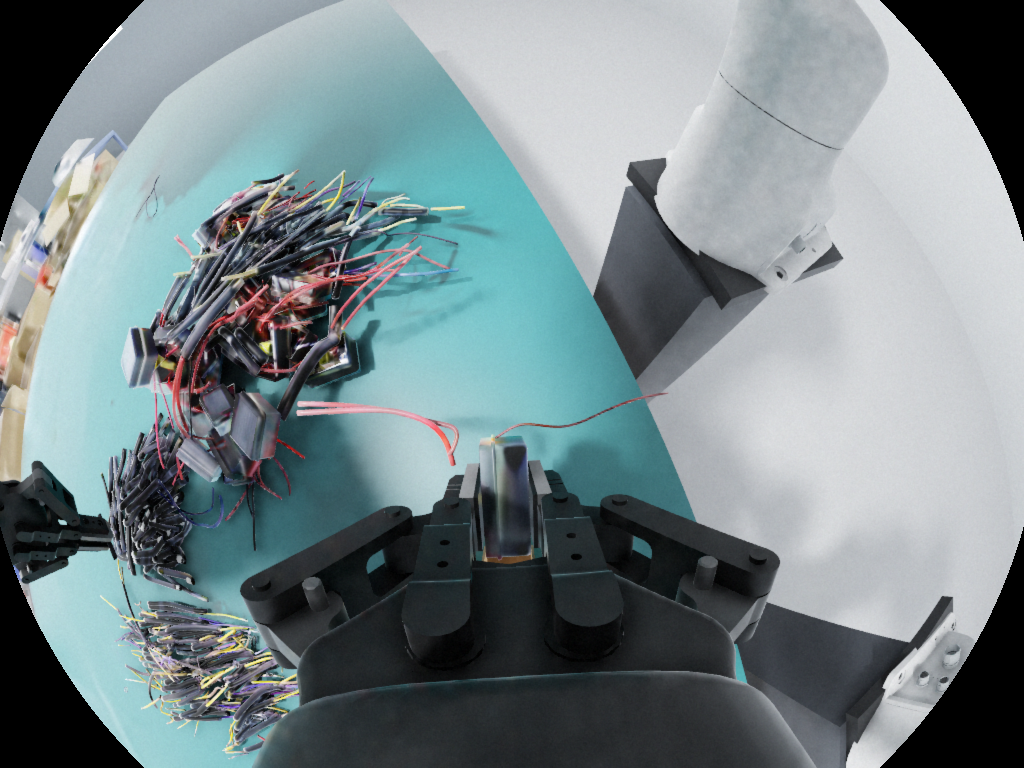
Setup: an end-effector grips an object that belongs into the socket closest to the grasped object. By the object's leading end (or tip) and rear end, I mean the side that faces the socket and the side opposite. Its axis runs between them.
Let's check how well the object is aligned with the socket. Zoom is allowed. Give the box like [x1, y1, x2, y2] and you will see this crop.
[380, 330, 660, 610]
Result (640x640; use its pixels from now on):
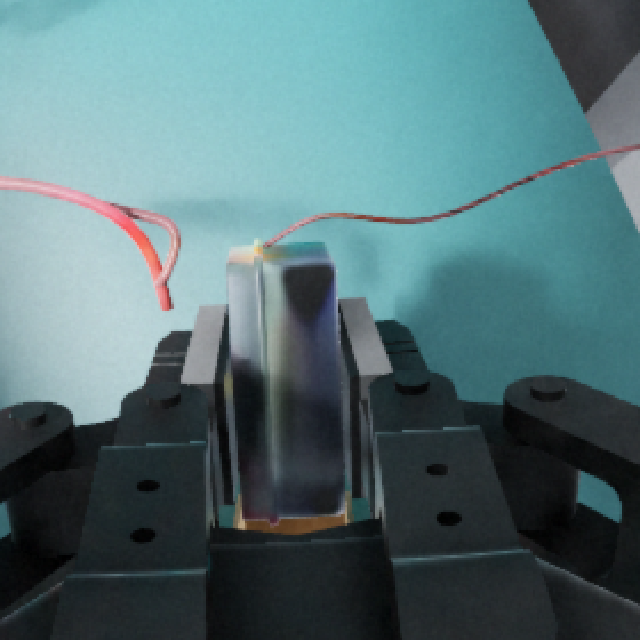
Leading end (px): [291, 497]
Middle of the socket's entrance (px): [293, 528]
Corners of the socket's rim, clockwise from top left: [243, 494], [345, 491], [352, 567], [231, 571]
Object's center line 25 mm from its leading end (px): [283, 371]
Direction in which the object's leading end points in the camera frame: [0.05, 1.00, 0.00]
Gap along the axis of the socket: 10 mm
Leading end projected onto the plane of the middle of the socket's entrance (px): [293, 542]
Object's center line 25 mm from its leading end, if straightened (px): [284, 373]
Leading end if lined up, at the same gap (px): [290, 484]

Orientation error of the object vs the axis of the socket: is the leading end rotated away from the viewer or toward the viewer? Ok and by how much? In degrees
Toward, 2°

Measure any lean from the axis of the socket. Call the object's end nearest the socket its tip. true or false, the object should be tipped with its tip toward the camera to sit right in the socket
false

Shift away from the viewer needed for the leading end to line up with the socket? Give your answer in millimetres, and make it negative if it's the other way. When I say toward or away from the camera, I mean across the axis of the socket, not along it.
5

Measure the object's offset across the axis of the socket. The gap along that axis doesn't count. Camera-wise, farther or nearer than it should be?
Nearer

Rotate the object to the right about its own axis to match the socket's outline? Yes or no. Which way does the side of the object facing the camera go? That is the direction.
No

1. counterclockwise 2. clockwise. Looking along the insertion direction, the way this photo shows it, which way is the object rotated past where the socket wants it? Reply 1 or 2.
1
